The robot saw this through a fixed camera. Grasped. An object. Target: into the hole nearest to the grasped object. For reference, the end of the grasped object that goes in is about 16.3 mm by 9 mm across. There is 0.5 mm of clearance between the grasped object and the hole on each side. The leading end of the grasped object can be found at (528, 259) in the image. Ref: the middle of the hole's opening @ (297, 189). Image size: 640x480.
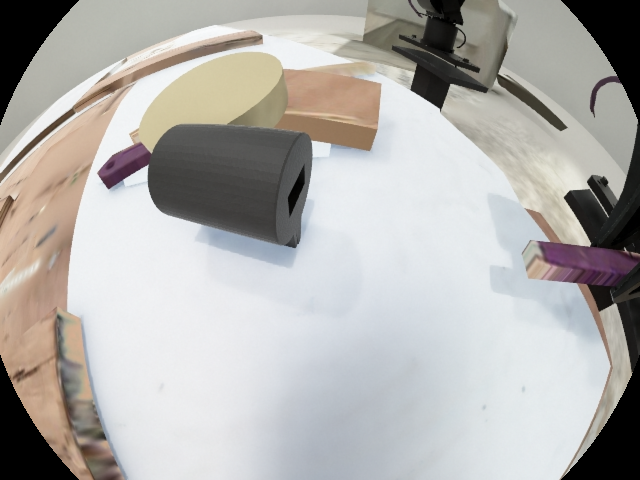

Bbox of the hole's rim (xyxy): [287, 163, 304, 218]
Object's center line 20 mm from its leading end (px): (558, 262)
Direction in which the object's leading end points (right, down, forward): [-0.96, -0.10, 0.26]
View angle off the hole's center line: 76 deg
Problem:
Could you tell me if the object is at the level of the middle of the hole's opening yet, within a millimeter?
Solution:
No
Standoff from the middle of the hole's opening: 98.8 mm
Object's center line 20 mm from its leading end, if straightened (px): (553, 267)
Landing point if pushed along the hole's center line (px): (297, 196)
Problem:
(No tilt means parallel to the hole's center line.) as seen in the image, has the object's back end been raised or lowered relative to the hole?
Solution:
it's been raised.
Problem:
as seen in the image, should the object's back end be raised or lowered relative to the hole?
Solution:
it should be lowered.
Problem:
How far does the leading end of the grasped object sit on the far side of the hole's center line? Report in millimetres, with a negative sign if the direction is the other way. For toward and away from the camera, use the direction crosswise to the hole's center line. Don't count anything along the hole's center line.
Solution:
2.3
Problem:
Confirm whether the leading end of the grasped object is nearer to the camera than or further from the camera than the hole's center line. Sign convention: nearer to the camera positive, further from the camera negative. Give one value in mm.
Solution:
-2.3
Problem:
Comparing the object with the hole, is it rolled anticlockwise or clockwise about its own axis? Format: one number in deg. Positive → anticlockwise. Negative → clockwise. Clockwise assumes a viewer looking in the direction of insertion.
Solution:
-8
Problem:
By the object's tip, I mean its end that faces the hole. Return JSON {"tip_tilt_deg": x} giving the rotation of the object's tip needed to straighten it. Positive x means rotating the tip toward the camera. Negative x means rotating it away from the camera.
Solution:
{"tip_tilt_deg": 8}
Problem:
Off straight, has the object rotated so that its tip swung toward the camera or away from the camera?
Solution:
Away from the camera
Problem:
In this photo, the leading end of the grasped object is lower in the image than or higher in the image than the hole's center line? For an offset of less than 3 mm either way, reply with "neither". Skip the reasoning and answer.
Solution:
neither
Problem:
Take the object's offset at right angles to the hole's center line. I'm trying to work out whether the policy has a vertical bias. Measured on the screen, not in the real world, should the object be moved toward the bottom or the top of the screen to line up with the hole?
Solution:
Top
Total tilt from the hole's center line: 12 deg
